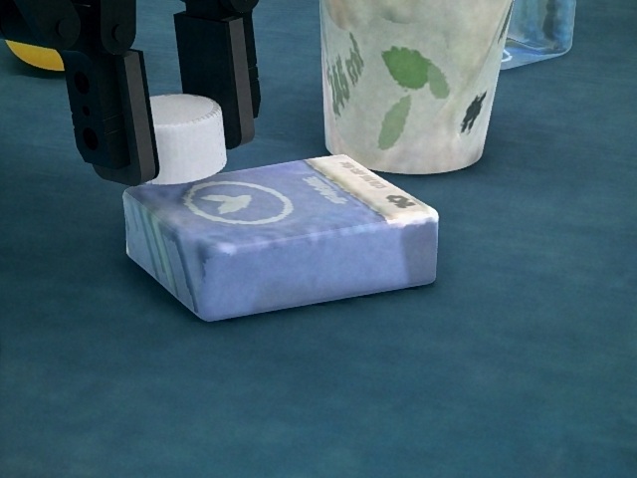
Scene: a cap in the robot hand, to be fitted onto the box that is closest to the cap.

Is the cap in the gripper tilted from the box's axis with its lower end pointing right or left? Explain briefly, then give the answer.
Lower end at [173, 165]
10 mm back along its center line: [170, 132]
If it were straight, that would be at [174, 132]
The difference has a component of 3.9 px left
At about 3.58 px/mm, that's 3.9 / 3.58 = 1.1 mm
Its top leans asin(1.1 / 10) = 6° that way, so its lower end points right
Final answer: right
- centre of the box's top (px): [278, 197]
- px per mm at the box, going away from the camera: 1.3
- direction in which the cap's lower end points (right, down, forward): [0.06, 0.92, 0.38]
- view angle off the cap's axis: 70 deg
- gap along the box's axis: 8.3 mm
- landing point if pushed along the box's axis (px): [173, 193]
